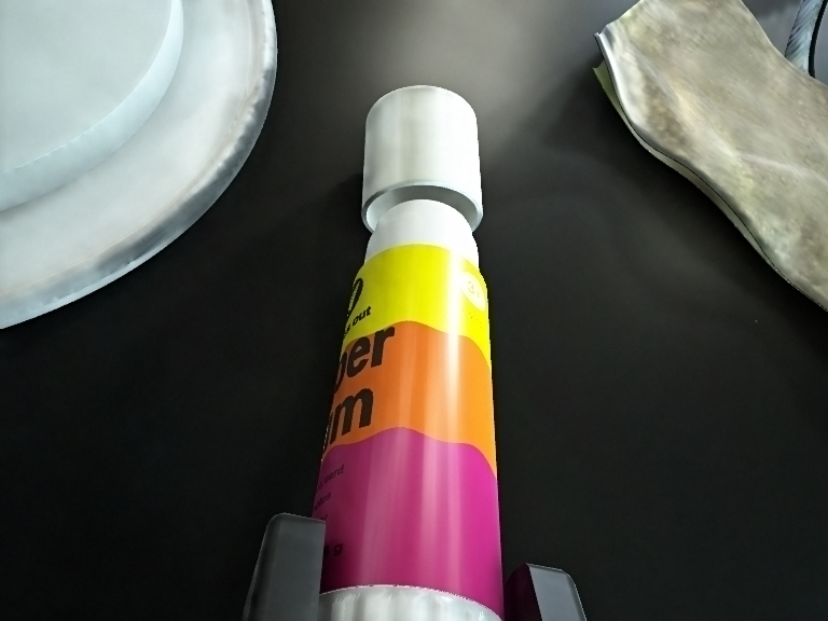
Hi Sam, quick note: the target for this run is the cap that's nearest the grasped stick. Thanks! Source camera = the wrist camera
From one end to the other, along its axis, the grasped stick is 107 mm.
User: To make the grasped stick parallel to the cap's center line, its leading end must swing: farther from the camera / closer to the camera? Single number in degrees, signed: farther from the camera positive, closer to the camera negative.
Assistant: -22
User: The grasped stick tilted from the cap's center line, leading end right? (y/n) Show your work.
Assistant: Leading end at [423, 239]
50 mm back along its center line: [412, 405]
If it were straight, that would be at [425, 447]
The difference has a component of 11.2 px left
At about 5.08 px/mm, that's 11.2 / 5.08 = 2.2 mm
Its back end leans asin(2.2 / 50) = 3° that way, so its leading end points right
Answer: yes
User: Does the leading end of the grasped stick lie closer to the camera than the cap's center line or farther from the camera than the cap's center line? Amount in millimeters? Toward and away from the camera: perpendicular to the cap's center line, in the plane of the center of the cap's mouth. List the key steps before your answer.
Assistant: Leading end at [423, 239], cap at [422, 217]
Gap along the axis ≈ 8.2 mm
Pushed straight in, it lands at [422, 211]
Its miss has a component of 6.6 px closer to the camera
Scale that way ≈ 2.19 px/mm
Offset = 6.6 / 2.19 = 3.0 mm
Answer: closer, 3.0 mm
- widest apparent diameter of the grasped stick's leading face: 99 px
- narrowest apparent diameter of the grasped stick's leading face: 79 px
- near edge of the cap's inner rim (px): [421, 184]
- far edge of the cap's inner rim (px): [422, 245]
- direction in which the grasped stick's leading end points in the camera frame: [0.05, -0.69, 0.72]
